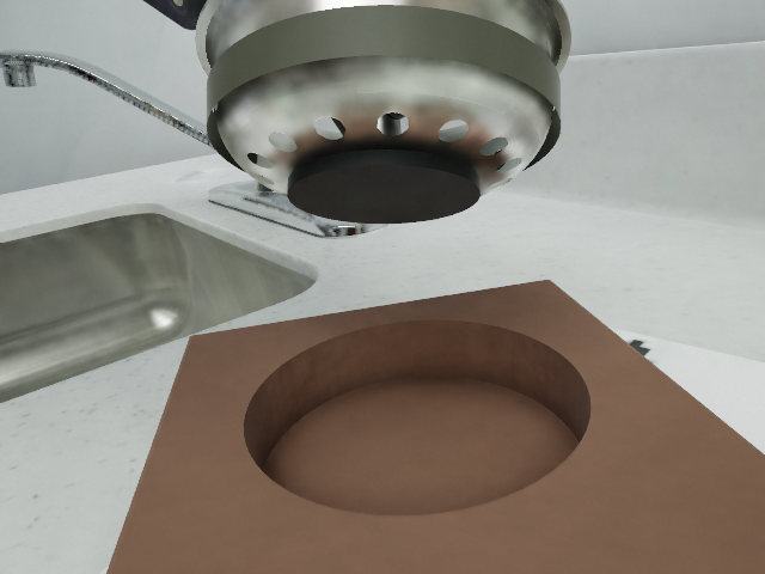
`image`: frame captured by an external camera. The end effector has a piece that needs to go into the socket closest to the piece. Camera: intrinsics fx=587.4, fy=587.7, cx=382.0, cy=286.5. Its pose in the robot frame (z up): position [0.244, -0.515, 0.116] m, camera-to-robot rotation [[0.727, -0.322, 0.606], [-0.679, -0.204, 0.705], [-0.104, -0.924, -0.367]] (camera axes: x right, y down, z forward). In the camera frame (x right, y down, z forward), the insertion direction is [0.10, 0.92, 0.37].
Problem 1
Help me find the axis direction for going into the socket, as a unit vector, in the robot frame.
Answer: [0.00, 0.00, -1.00]
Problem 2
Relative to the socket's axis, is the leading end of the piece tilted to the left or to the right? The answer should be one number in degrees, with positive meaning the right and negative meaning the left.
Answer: -5.4
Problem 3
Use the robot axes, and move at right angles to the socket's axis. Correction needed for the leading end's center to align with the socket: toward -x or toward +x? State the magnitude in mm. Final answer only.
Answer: 5 mm -x
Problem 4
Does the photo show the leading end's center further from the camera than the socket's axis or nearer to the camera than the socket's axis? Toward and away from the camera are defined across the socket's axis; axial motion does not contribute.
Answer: Further
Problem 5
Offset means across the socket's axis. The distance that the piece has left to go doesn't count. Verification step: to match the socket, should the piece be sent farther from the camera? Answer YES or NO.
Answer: NO
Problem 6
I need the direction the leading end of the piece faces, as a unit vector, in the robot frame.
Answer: [-0.41, -0.31, -0.86]
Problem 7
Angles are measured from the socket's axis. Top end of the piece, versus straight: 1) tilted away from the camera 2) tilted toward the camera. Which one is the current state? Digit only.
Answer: 1
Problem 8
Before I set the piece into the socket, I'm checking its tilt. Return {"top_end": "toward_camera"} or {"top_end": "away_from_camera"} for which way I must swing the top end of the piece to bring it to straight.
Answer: {"top_end": "toward_camera"}
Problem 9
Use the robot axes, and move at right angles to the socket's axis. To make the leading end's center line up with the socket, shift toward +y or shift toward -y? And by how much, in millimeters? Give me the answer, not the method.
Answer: 8 mm -y
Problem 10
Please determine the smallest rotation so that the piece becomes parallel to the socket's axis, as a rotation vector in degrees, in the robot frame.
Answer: [19, -25, 0]
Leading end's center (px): (383,199)
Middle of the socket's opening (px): (413,392)
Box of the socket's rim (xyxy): [243, 320, 590, 515]
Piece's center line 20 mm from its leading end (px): (383,113)
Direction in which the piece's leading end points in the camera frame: [0.00, 0.99, -0.15]
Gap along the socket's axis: 44 mm
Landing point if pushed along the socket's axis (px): (402,372)
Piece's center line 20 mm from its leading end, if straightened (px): (373,104)
